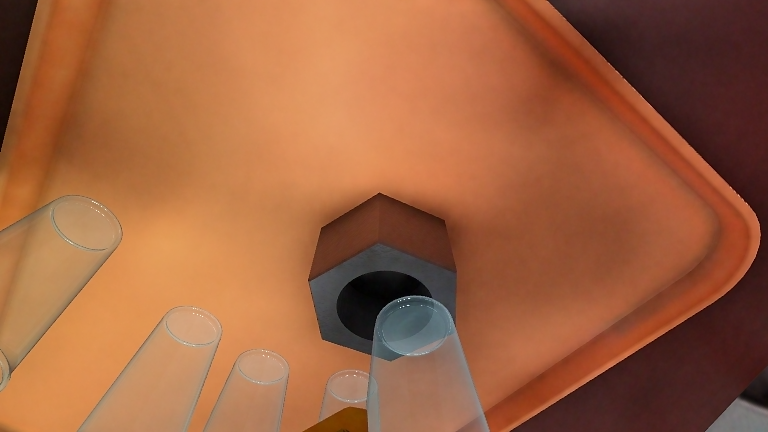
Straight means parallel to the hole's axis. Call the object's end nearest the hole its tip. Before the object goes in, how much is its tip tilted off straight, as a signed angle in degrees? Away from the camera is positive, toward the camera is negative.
+5°

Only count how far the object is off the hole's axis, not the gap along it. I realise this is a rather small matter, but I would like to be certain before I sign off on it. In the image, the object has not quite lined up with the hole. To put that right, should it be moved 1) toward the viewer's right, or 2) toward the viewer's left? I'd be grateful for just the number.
2

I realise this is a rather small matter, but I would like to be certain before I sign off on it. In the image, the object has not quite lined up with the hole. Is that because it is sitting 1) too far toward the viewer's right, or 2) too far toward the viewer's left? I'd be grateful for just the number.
1

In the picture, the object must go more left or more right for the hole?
More left

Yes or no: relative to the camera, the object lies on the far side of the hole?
Yes

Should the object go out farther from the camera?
No
